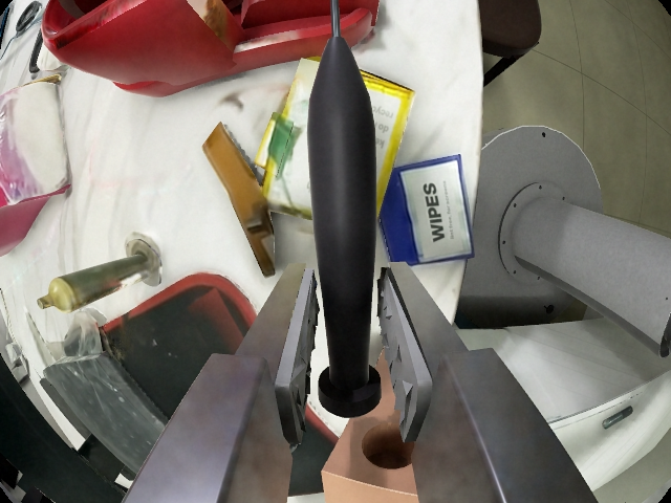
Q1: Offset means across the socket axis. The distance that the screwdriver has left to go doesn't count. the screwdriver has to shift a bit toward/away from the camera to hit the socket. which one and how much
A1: away, 7 mm

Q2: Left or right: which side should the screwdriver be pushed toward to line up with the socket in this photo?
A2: right

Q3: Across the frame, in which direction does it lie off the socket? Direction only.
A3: left

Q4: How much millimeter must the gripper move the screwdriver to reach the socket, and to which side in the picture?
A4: 16 mm to the right
